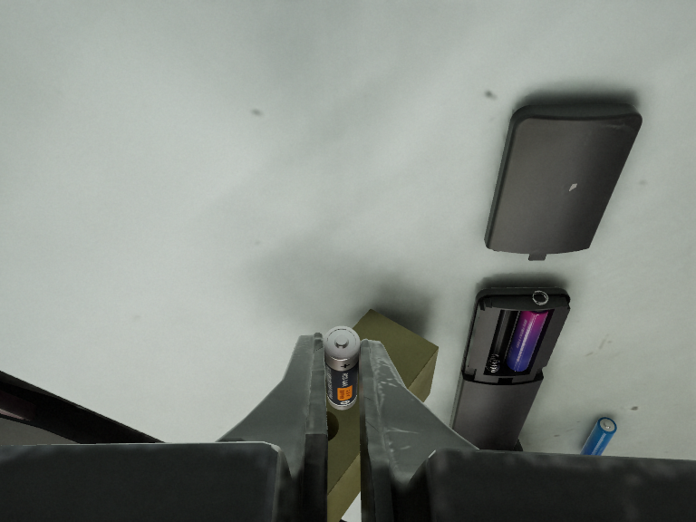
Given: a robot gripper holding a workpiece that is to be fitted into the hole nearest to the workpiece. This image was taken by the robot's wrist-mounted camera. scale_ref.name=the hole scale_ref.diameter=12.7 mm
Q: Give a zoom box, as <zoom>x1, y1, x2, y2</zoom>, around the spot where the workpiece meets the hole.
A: <zoom>260, 300, 420, 460</zoom>
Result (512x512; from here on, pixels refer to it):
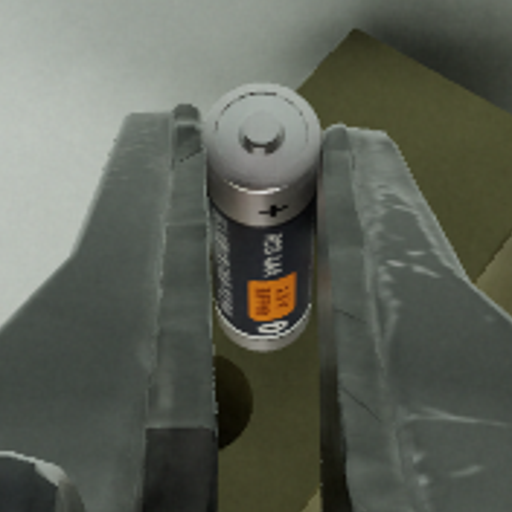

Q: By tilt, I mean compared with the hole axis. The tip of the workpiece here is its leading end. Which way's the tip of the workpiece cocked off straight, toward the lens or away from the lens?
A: Away

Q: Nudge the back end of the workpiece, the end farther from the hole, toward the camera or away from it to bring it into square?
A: Away from it
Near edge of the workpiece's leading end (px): [267, 353]
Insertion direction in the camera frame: [0.01, 0.70, 0.71]
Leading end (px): [263, 306]
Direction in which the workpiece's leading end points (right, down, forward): [-0.01, 0.56, 0.83]
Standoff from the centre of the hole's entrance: 20.9 mm

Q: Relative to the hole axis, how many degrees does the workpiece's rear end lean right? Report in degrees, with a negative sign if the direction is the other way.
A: 0
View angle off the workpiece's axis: 19°
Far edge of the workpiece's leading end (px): [259, 260]
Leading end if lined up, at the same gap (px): [187, 309]
